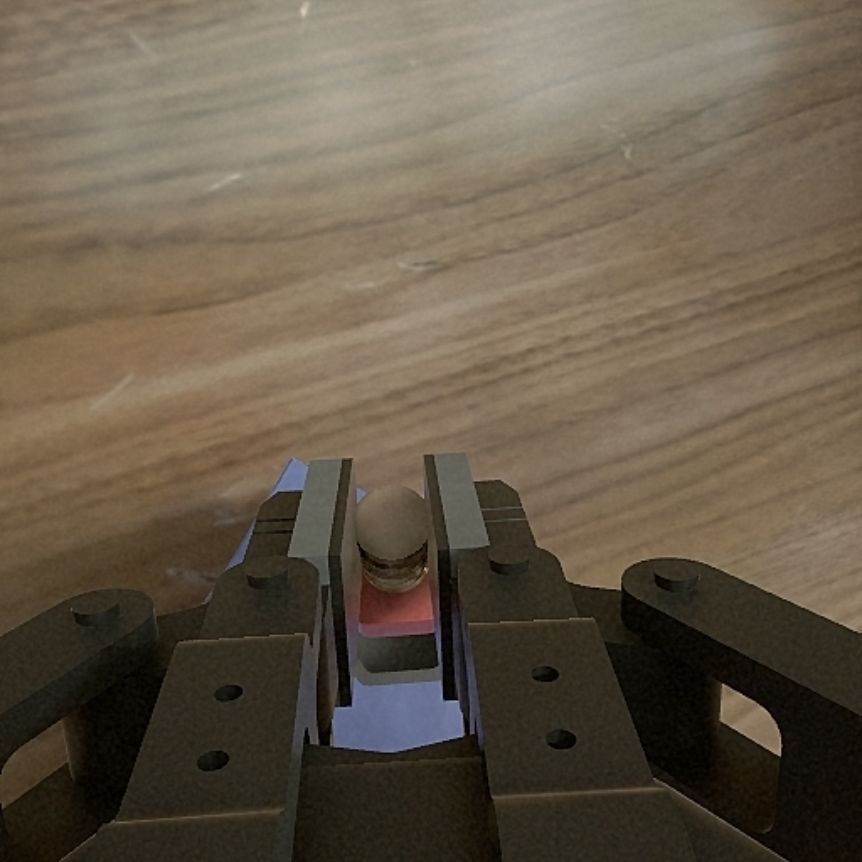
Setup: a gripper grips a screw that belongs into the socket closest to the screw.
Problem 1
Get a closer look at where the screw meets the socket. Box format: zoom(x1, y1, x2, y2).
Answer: zoom(240, 440, 540, 740)
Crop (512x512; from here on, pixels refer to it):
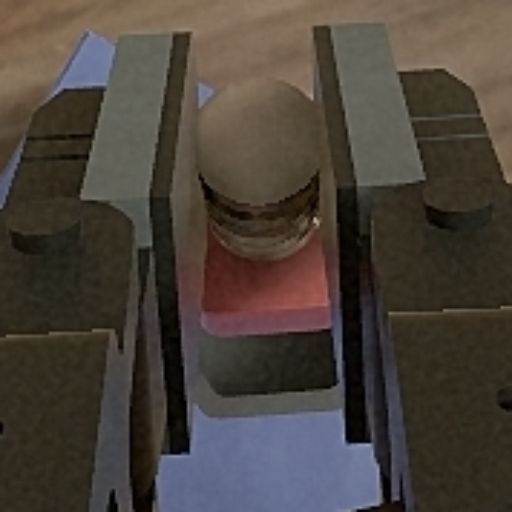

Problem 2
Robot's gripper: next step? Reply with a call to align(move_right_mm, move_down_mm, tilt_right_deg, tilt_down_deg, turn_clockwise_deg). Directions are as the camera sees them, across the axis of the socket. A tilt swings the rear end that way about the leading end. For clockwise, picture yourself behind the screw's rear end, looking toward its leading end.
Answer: align(-0.1, 1.9, -1, -1, 0)
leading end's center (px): (266, 234)
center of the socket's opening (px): (270, 293)
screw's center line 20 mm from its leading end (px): (261, 180)
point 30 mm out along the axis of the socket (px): (261, 222)
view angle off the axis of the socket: 14 deg
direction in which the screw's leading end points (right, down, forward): [-0.01, 0.40, 0.92]

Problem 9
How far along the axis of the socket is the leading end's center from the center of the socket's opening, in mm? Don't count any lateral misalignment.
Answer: Can't tell exactly from nearly end-on: probably 9 to 31 mm. A look from the side would settle it.
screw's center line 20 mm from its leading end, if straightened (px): (259, 177)
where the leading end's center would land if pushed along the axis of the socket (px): (271, 278)
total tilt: 1 deg
